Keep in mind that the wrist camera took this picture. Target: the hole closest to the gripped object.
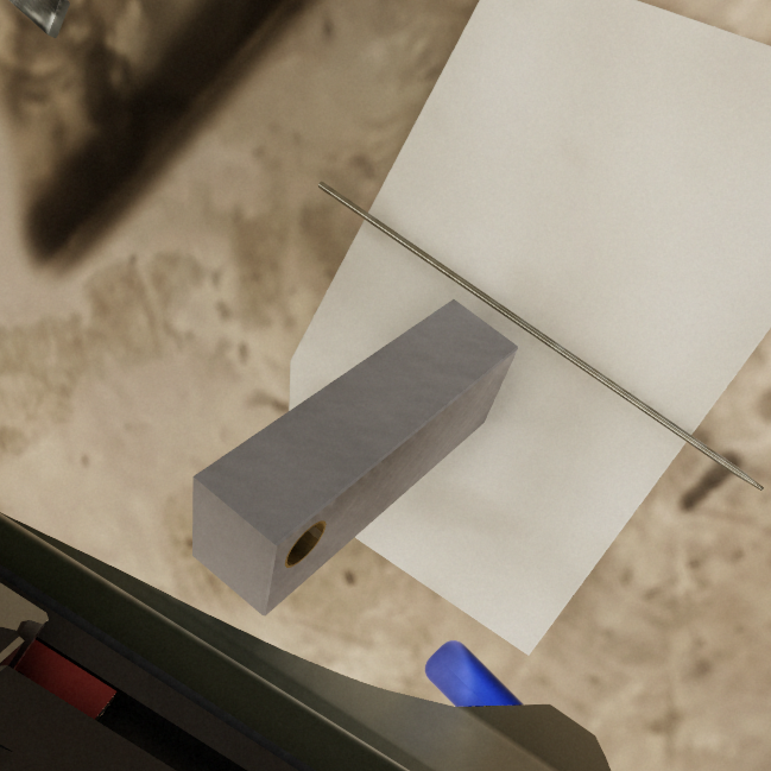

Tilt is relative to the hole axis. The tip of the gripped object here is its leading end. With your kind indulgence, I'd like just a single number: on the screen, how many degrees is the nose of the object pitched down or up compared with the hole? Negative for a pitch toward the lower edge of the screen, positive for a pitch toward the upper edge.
+4°
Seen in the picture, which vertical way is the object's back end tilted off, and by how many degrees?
Down, 4°
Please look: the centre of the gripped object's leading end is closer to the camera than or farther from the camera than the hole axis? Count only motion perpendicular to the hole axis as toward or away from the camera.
Farther
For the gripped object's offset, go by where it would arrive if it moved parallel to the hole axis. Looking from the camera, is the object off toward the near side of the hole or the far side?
Far side
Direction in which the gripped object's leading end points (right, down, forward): [-0.73, -0.67, 0.16]
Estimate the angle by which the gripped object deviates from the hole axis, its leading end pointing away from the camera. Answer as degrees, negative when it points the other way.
0
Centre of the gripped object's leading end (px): (435, 651)
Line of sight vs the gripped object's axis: 85°
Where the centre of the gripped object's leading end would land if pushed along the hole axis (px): (308, 546)
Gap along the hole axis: 34.5 mm
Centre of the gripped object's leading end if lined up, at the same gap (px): (434, 650)
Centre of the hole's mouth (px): (305, 544)
